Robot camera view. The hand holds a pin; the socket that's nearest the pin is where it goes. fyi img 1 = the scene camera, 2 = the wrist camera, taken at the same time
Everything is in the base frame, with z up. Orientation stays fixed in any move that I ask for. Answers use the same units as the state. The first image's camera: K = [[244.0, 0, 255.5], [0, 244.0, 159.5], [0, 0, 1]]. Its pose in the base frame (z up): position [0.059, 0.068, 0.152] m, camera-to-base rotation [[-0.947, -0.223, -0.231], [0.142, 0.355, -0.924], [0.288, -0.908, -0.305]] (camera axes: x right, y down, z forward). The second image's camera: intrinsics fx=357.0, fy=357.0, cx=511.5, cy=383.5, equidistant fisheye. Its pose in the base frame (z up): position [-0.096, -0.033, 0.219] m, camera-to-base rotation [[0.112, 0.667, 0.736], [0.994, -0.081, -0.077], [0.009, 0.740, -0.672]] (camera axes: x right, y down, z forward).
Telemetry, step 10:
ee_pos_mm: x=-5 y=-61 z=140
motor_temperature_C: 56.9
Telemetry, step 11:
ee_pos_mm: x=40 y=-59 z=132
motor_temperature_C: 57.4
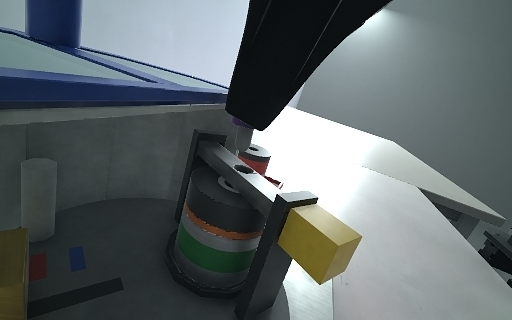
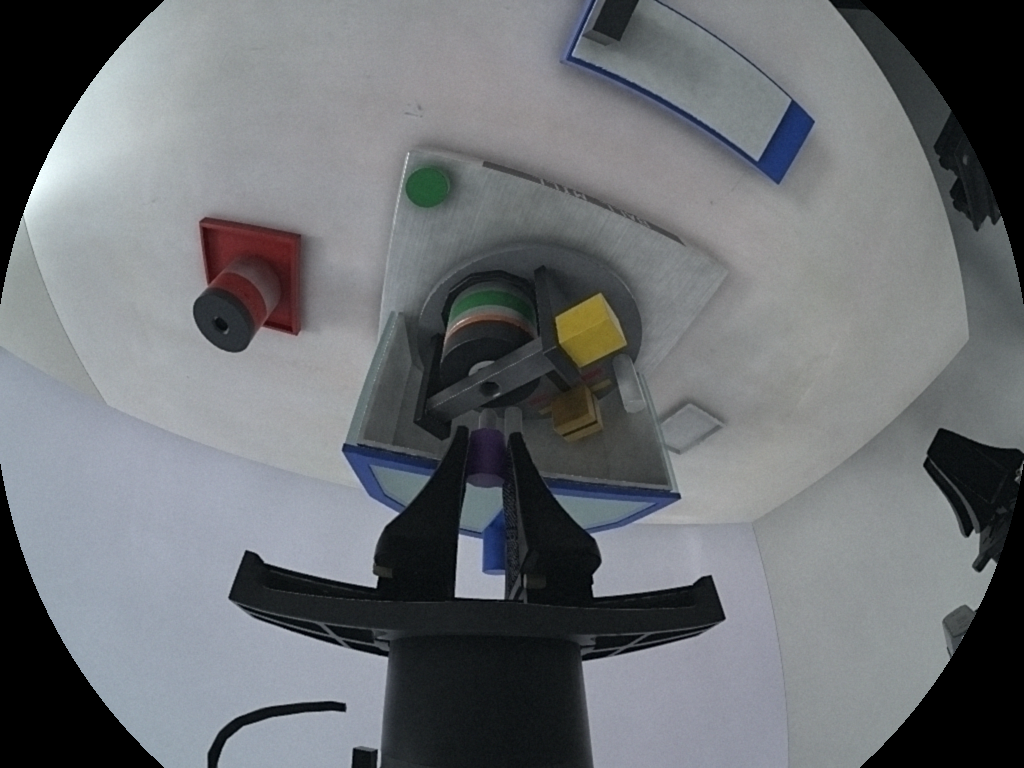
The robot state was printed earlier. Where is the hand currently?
x=40 y=-59 z=132

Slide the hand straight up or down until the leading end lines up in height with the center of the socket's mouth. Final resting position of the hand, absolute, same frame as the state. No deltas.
x=40 y=-59 z=122

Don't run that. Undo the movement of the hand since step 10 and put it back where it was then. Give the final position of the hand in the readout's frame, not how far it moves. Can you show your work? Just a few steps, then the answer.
Now at x=40 y=-59 z=132
Move by x=-45 y=-2 z=8
x: 40 - 45 = -5
y: -59 - 2 = -61
z: 132 + 8 = 140
=> x=-5 y=-61 z=140

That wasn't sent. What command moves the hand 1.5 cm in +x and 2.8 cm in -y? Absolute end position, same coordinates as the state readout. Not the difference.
x=55 y=-87 z=132
